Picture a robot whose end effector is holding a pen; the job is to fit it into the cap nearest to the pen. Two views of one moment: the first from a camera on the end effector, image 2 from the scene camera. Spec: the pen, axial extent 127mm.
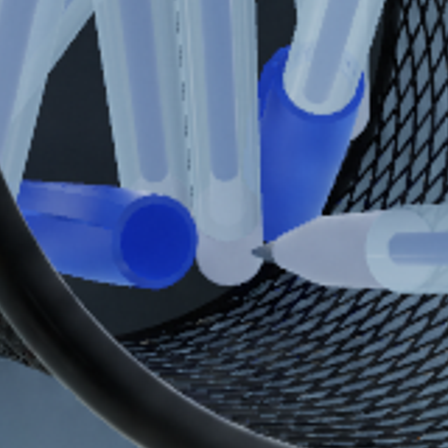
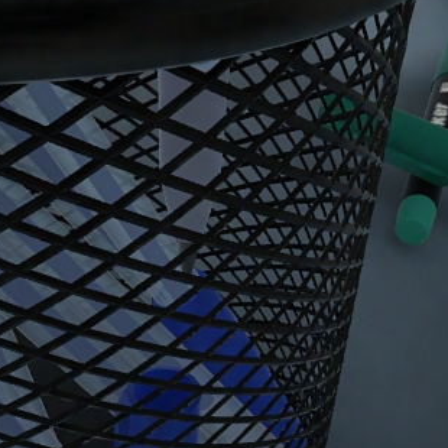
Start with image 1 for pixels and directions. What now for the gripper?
Swing the pen's tail end 5 degrees down in the image and 3 degrees closer to the camera, pivoting on its leading end. Shift the pen 3.2 mm closer to the camera. Then push it straight in.
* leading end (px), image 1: [253, 252]
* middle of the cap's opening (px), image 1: [155, 241]
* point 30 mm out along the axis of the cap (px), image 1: [297, 263]
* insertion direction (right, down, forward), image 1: [-0.55, -0.03, 0.84]
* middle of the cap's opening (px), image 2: [163, 390]
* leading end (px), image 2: [186, 282]
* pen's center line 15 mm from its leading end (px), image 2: [190, 158]
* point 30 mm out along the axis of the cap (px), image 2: [169, 175]
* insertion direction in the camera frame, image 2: [-0.03, 0.77, 0.63]
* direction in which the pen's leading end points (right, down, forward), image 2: [-0.02, 0.84, 0.55]
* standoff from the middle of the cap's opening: 15.0 mm
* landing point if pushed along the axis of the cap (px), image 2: [182, 377]
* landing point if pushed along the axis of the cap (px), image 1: [185, 241]
